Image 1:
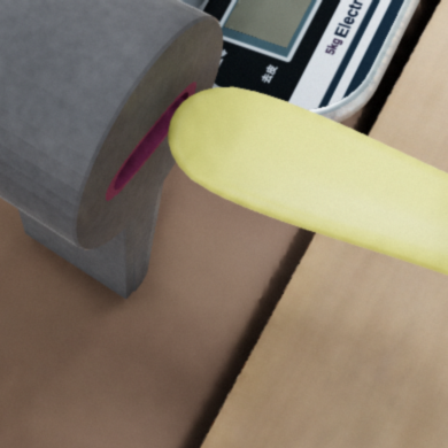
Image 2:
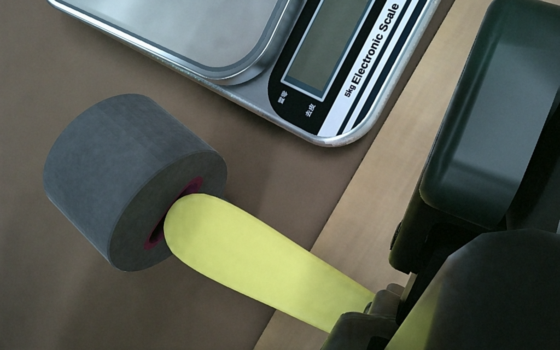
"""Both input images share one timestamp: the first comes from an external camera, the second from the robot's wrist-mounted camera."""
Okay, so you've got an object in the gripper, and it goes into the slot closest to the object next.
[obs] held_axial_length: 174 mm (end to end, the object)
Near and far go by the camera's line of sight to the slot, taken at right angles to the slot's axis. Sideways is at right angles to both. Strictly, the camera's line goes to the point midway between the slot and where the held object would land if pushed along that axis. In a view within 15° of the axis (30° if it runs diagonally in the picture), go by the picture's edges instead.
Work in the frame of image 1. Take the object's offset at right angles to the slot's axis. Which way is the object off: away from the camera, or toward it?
toward

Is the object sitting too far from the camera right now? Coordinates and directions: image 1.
No

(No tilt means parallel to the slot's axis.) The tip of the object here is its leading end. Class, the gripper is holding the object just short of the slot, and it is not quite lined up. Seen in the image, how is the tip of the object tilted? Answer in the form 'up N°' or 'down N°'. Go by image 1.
down 6.6°

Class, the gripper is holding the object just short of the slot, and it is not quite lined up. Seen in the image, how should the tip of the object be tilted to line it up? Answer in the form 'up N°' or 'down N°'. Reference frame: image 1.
up 6.6°

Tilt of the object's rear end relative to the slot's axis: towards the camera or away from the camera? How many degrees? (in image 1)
Away, 10.6 degrees

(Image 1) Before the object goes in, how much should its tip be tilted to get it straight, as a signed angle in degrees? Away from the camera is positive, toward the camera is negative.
+10.6°
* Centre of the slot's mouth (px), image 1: (152, 140)
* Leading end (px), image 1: (172, 116)
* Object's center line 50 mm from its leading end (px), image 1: (440, 223)
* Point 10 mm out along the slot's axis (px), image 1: (195, 164)
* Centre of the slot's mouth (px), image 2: (173, 213)
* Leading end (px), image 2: (168, 212)
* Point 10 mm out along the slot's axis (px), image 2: (193, 231)
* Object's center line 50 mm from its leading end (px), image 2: (304, 288)
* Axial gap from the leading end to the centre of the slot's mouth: 3.1 mm
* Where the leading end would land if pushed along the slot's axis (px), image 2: (162, 206)
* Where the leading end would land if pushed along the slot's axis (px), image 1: (159, 108)

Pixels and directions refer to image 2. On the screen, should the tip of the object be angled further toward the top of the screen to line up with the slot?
Yes

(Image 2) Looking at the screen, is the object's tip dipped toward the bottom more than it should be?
Yes
